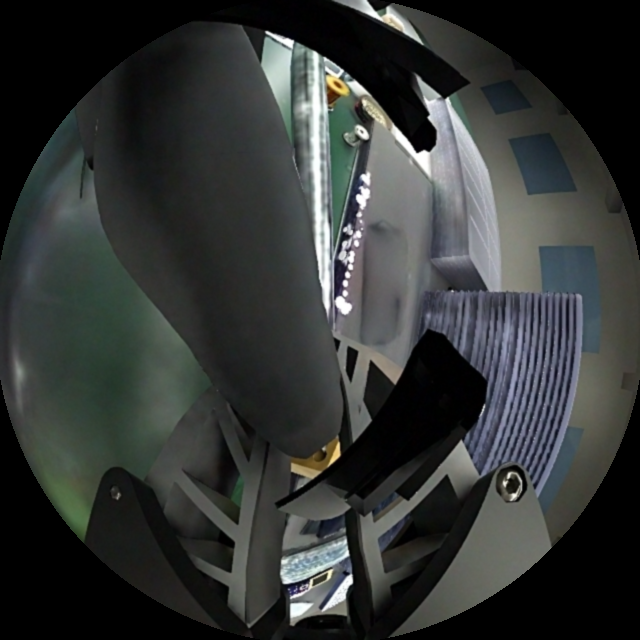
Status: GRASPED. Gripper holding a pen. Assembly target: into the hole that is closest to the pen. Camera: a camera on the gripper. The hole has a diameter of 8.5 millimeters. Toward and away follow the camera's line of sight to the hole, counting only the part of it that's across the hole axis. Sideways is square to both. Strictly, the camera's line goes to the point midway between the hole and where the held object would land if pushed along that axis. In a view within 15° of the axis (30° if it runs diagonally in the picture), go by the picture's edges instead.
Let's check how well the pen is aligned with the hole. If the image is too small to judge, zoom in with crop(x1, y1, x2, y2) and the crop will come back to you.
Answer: crop(270, 400, 370, 500)
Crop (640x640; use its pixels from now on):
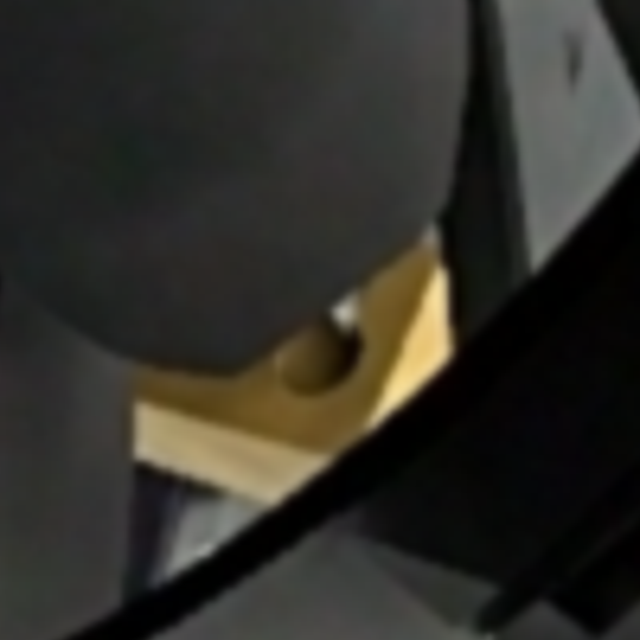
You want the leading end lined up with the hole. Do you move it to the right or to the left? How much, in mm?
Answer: 3.1 mm left
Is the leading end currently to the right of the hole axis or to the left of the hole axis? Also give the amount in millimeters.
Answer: 3.1 mm right
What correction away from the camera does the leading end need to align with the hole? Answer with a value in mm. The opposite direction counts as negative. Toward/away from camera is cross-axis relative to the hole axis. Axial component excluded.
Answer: +2.8
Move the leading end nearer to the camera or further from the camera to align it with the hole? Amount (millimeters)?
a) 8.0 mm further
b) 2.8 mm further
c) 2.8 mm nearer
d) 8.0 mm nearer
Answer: b
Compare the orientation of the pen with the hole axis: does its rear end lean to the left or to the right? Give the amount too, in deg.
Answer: Unclear from this view: somewhere between 4° right and 37° right. A closer look or another angle would help.
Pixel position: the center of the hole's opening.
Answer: [319, 354]
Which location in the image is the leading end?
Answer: [345, 330]
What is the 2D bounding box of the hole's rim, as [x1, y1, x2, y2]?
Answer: [276, 312, 362, 396]
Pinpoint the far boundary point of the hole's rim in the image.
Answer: [292, 329]
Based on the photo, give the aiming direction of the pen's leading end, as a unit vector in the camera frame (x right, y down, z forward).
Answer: [0.04, 0.90, 0.43]
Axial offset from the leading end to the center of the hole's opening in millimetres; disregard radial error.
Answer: 3.1 mm
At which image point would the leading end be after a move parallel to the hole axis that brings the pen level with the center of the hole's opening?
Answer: [362, 345]
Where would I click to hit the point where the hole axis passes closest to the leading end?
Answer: [302, 339]
